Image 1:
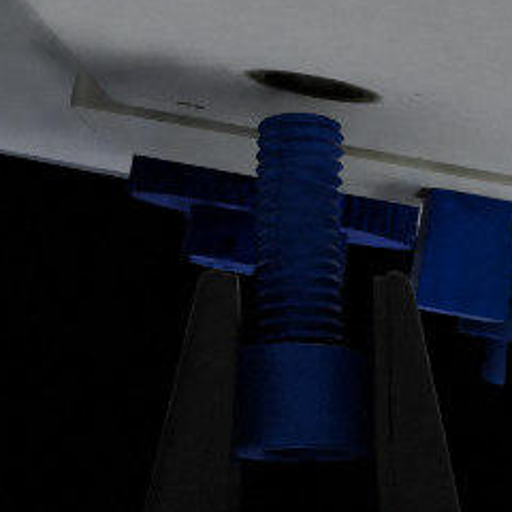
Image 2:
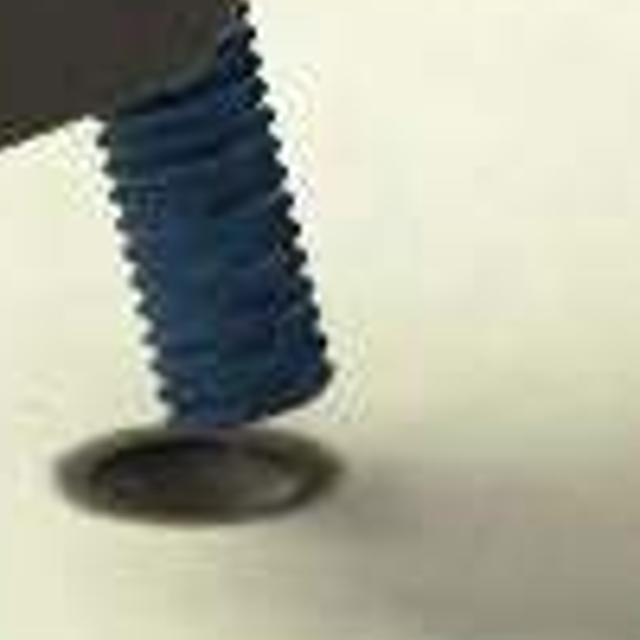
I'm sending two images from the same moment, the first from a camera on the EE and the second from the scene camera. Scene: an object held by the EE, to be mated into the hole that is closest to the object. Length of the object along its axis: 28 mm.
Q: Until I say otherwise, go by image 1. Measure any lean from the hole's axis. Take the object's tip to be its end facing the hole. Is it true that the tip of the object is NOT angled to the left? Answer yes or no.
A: no
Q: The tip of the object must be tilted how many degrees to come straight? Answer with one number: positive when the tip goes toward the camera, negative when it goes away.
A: +11.2°
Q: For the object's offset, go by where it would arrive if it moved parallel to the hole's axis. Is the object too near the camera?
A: No
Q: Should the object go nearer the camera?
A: Yes
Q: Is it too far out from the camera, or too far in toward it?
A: Too far out from the camera, 2.4 mm.
